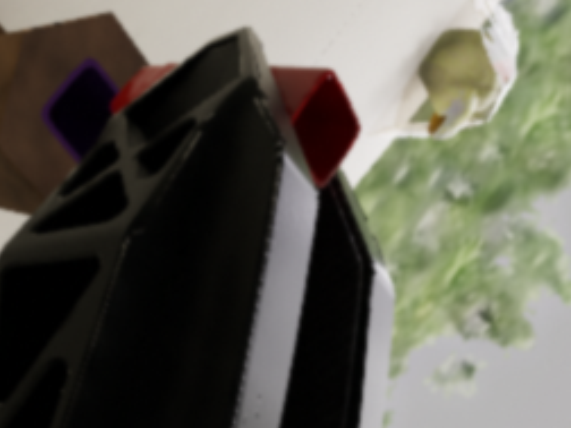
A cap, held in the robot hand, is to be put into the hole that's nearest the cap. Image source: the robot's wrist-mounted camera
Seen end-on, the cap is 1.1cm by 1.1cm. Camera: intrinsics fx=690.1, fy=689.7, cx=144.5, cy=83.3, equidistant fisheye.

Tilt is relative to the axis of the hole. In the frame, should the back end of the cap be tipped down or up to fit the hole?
up
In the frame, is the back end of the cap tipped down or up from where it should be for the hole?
down
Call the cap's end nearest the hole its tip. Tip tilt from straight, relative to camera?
3° away from the camera.
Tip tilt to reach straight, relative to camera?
3° toward the camera.
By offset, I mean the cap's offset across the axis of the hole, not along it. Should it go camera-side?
Yes.
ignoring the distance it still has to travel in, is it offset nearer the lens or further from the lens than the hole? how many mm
further from the lens, 1.5 mm
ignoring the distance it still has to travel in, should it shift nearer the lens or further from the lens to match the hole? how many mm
nearer the lens, 1.5 mm
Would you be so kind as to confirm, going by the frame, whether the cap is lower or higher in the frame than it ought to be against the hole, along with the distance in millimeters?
Higher, 1.0 mm
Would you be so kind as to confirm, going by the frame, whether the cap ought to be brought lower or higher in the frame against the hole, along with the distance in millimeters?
Lower, 1.0 mm
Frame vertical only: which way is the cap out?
Toward the top
